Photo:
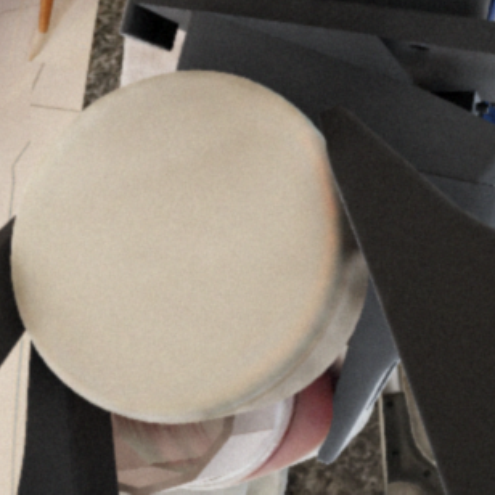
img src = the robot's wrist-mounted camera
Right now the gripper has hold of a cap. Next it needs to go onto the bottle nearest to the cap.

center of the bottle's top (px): [129, 386]
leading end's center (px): [223, 269]
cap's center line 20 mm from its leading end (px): [164, 238]
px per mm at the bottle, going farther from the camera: 5.9
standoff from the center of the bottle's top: 4.3 mm
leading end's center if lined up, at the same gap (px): [113, 384]
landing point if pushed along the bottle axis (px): [234, 276]

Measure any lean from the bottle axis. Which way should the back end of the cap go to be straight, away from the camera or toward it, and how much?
Away from the camera, 4 degrees.

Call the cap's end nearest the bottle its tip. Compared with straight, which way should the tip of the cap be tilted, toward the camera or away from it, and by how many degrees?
Toward the camera, 4°

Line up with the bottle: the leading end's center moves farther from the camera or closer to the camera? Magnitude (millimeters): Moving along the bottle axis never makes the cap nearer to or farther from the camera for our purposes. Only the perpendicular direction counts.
farther, 11.4 mm
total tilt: 5°
